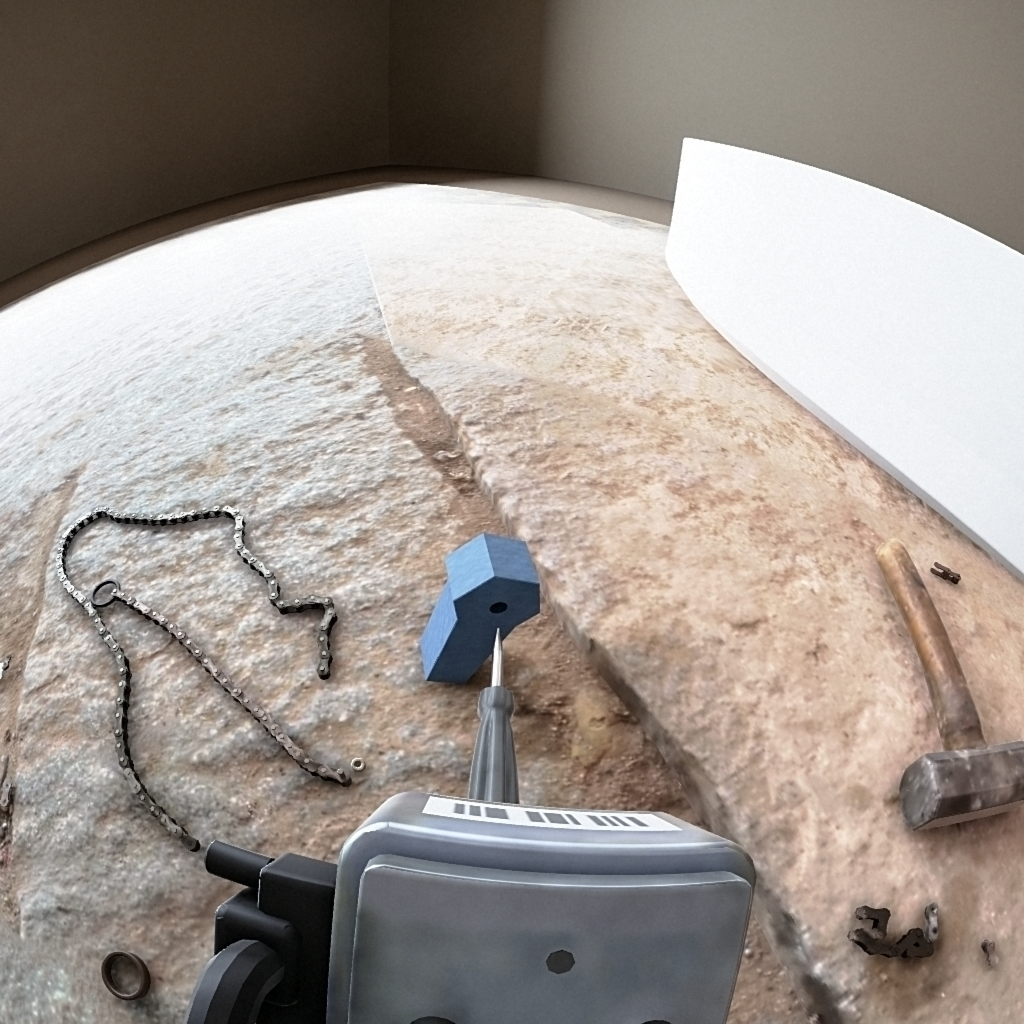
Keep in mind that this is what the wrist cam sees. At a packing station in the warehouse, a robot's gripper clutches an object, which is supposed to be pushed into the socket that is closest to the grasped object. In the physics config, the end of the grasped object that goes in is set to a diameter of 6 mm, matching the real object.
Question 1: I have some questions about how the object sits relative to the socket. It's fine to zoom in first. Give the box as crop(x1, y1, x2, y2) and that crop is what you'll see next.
crop(440, 580, 550, 690)
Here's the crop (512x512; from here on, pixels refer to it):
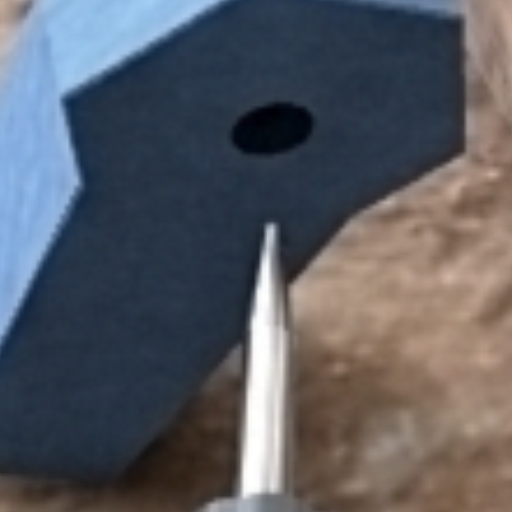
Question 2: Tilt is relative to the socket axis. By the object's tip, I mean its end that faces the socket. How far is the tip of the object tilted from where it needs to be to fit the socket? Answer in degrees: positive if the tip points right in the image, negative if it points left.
+9°
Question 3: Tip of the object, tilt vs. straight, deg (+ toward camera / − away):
-20°
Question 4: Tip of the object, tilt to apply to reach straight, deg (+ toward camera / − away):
20°
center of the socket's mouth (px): (272, 130)
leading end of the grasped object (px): (272, 231)
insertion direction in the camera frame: [-0.22, -0.66, 0.71]
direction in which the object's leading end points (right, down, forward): [0.00, -0.42, 0.91]
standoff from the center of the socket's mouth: 13.6 mm
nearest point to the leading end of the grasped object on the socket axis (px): (295, 220)
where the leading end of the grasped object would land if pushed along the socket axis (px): (250, 140)
